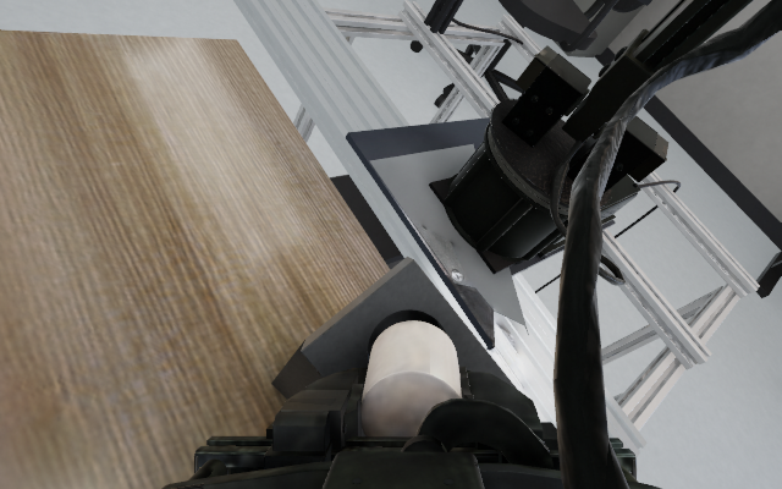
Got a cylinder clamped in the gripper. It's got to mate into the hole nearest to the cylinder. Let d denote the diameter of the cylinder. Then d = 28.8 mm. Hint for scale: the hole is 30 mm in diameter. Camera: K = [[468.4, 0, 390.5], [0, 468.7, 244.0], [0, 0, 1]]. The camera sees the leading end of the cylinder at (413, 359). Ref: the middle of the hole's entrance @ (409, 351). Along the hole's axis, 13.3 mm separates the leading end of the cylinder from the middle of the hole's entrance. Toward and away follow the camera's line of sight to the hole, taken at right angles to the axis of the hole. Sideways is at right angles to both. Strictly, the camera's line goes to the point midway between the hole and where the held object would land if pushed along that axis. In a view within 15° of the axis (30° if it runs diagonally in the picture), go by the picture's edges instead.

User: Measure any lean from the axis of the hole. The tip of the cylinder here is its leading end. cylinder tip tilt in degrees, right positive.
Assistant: 13
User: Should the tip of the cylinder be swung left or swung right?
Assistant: It should be swung left.
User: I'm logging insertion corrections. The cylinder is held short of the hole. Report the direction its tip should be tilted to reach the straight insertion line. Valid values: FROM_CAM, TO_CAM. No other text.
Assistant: FROM_CAM
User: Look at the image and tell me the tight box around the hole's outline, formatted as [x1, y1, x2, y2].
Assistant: [367, 309, 449, 392]
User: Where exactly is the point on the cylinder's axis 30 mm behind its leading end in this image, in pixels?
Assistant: (412, 416)
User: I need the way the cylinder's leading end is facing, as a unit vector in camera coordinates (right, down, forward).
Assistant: [0.06, -0.28, 0.96]
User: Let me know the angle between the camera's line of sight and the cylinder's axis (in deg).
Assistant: 30°
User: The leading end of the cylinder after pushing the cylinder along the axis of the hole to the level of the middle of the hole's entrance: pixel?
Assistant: (408, 349)
